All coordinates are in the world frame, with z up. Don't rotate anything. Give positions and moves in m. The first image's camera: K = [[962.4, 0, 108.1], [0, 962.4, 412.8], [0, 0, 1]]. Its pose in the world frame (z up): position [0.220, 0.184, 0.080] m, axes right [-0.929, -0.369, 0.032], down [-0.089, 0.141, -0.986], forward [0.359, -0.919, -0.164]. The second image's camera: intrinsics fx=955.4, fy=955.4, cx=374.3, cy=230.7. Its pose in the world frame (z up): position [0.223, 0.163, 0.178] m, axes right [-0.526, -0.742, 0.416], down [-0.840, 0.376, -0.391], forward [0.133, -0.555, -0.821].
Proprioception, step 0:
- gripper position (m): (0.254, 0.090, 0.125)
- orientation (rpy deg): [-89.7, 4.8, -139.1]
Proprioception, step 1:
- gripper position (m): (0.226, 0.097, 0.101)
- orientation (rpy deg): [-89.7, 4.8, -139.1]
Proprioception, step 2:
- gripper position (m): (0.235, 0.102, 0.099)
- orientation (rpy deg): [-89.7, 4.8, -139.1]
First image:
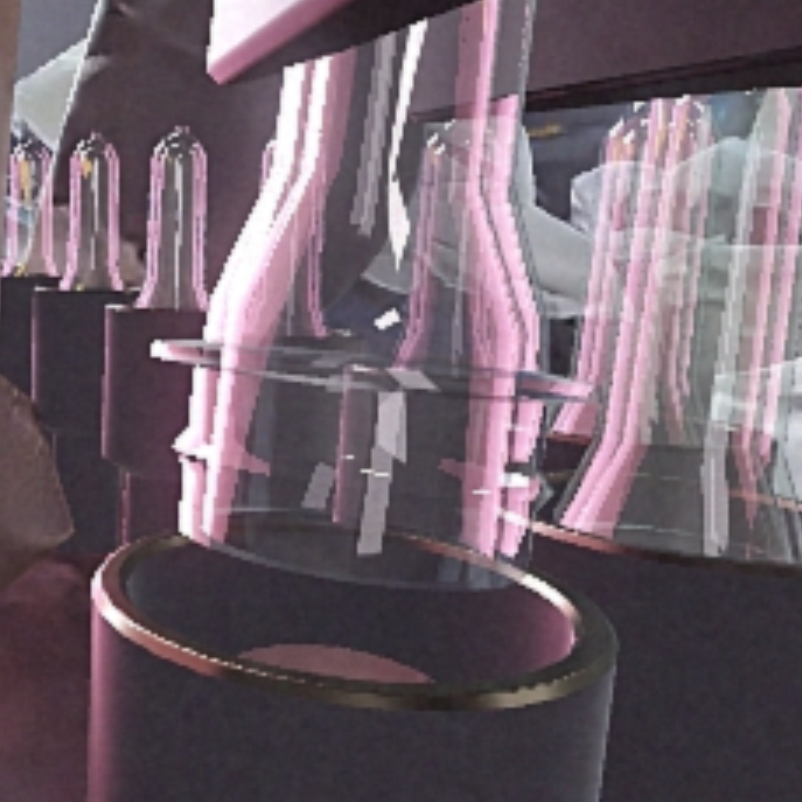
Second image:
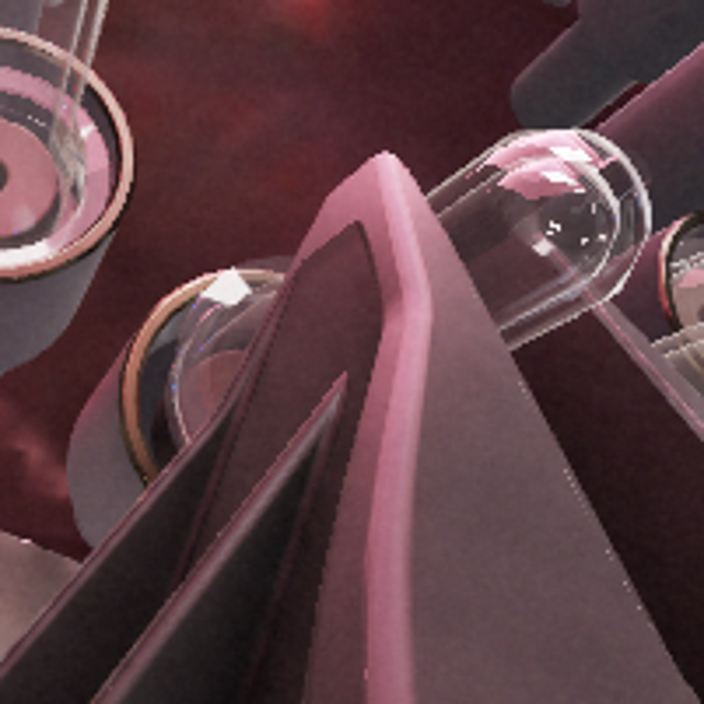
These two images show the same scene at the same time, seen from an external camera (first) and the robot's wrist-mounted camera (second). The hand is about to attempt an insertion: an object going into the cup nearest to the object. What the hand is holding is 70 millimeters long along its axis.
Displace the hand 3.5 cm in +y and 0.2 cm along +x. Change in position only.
(0.002, 0.035, 0.000)

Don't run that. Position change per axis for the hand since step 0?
(-0.019, 0.012, -0.026)

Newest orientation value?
[-89.7, 4.8, -139.1]

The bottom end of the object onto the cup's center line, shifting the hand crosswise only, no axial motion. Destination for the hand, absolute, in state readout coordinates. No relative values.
(0.235, 0.099, 0.099)
